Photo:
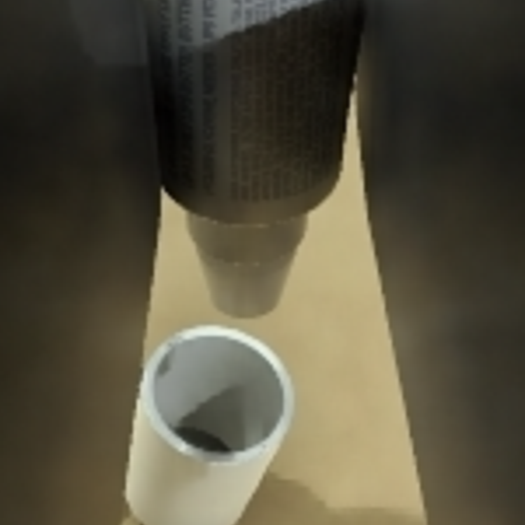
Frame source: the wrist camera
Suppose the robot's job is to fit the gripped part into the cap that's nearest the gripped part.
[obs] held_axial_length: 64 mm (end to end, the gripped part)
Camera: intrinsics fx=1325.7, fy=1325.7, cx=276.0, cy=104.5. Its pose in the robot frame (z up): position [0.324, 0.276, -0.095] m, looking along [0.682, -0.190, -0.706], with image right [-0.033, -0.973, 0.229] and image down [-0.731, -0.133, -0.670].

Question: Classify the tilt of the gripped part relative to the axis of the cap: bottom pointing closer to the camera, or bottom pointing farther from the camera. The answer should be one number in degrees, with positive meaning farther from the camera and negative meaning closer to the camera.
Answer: -6
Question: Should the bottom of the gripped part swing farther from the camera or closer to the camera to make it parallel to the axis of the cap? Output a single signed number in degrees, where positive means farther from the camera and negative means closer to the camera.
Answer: 6
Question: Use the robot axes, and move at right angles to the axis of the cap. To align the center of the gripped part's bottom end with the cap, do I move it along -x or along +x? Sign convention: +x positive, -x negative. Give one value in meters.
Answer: -0.0026
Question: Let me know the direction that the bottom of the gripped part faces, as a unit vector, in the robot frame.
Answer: [-0.16, -0.18, -0.97]
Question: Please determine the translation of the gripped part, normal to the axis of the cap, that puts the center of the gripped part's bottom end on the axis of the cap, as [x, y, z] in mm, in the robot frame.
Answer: [-2.6, -0.2, 0.0]
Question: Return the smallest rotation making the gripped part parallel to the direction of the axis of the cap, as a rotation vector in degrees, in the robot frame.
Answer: [11, -9, 0]
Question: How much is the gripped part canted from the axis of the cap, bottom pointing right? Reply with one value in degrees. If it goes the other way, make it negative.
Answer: 13
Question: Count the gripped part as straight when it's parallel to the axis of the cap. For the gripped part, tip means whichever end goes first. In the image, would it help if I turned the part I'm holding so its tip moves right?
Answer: No
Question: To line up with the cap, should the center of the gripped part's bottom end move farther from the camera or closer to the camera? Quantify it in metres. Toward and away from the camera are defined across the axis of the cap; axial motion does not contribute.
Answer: 0.0024 m closer
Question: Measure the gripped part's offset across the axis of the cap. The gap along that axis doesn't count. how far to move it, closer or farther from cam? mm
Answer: closer, 2.4 mm
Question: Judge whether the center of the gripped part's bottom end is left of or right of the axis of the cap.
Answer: left
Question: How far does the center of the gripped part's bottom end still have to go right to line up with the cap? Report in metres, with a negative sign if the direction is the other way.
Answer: 0.0009
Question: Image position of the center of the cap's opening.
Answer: [219, 392]
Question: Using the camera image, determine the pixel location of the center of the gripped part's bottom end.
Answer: [244, 295]
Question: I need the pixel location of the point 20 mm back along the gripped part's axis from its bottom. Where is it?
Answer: [250, 124]
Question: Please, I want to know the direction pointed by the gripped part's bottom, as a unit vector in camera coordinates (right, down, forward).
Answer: [-0.04, 0.79, 0.61]
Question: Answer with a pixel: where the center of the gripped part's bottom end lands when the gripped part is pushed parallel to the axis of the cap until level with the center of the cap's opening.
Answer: [217, 369]
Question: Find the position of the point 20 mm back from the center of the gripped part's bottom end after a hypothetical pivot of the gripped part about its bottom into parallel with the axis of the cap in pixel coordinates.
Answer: [297, 154]
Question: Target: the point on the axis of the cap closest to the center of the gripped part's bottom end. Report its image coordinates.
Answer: [247, 319]
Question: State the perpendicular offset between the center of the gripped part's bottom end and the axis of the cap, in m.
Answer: 0.0026
